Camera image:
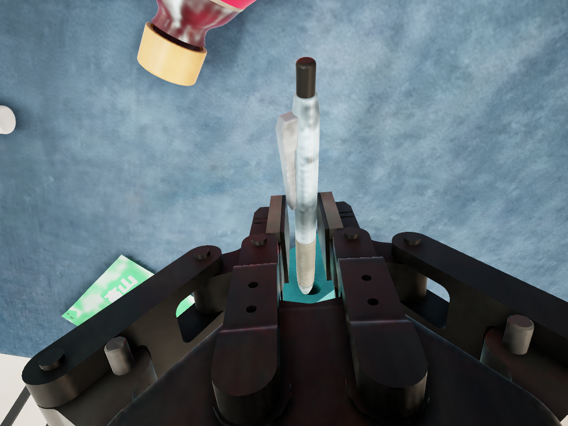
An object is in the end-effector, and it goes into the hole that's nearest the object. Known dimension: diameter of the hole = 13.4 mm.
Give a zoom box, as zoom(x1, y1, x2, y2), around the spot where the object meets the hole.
zoom(250, 220, 350, 320)
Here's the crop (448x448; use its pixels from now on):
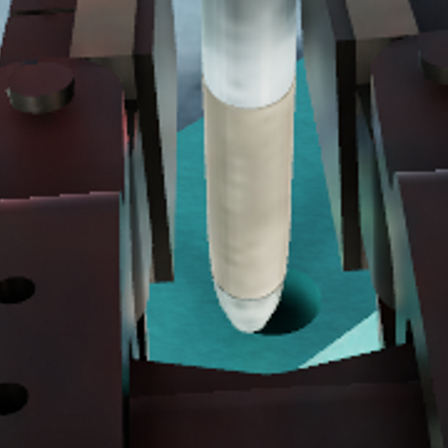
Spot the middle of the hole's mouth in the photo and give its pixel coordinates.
(273, 300)
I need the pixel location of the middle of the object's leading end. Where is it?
(248, 318)
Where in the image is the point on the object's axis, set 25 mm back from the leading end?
(248, 219)
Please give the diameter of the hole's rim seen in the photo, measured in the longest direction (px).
98
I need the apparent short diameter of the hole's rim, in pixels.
69
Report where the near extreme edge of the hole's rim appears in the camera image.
(275, 335)
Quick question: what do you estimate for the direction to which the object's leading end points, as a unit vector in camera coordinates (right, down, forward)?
[0.04, 0.65, 0.76]
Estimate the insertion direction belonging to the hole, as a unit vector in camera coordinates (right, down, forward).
[0.08, 0.84, 0.54]
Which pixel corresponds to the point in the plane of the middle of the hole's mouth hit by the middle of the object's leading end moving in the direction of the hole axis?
(249, 328)
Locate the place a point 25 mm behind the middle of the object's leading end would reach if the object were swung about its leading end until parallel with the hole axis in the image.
(239, 175)
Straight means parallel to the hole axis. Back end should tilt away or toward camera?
away
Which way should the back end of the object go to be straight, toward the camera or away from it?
Away from the camera, by 16°.
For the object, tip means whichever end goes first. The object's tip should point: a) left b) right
b
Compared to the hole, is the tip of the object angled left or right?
Left.
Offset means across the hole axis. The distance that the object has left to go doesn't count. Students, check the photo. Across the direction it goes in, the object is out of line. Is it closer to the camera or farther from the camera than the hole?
Closer
